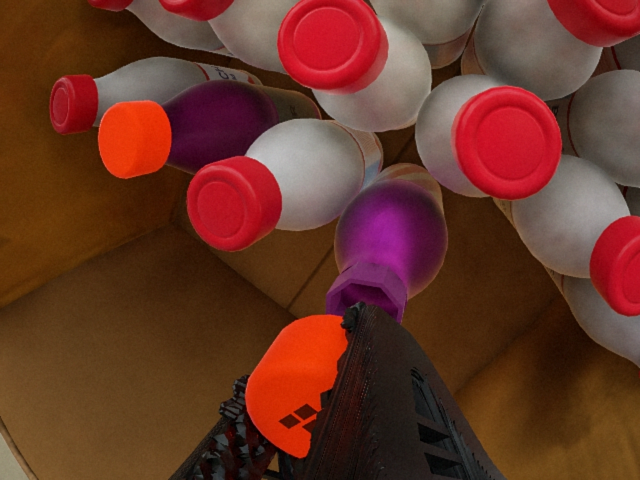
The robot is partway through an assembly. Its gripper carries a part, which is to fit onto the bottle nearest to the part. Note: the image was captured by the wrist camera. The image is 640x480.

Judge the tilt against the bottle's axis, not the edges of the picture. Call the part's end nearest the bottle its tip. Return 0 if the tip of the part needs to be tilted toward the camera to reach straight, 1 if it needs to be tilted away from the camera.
0

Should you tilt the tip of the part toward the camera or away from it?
toward

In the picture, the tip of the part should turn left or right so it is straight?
right

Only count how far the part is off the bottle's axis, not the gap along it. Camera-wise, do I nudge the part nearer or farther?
farther

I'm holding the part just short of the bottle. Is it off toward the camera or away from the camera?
It's off toward the camera.
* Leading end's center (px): [335, 373]
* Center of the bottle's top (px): [362, 315]
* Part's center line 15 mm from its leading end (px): [315, 422]
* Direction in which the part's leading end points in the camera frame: [0.28, -0.29, 0.91]
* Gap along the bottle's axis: 29 mm
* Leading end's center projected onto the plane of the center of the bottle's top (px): [364, 305]
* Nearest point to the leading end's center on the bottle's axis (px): [334, 383]
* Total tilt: 4.0°
